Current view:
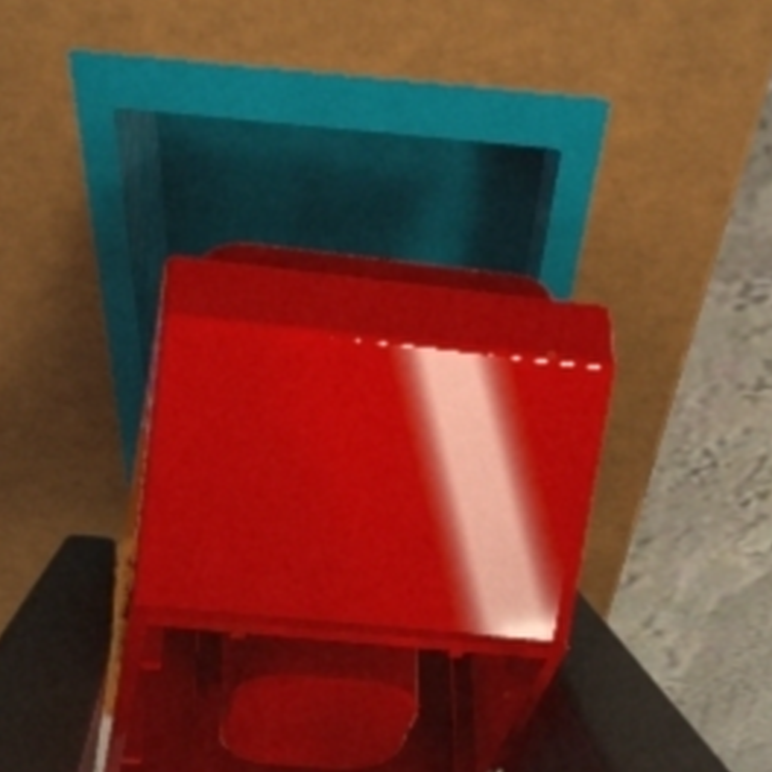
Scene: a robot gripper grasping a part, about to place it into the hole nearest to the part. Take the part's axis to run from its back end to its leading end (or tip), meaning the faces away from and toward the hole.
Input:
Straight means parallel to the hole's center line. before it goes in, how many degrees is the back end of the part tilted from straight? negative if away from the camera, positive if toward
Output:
+3°

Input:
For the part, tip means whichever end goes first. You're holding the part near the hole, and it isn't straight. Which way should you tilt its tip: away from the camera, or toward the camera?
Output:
toward

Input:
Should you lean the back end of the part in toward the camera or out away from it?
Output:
away

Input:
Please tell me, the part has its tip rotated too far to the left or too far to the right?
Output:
Too far to the left.

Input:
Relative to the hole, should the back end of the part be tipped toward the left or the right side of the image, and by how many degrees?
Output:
Toward the left side, 6 degrees

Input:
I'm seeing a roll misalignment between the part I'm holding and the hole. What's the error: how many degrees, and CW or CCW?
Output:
9° CW

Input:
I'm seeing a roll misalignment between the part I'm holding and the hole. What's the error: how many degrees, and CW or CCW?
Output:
9° CW
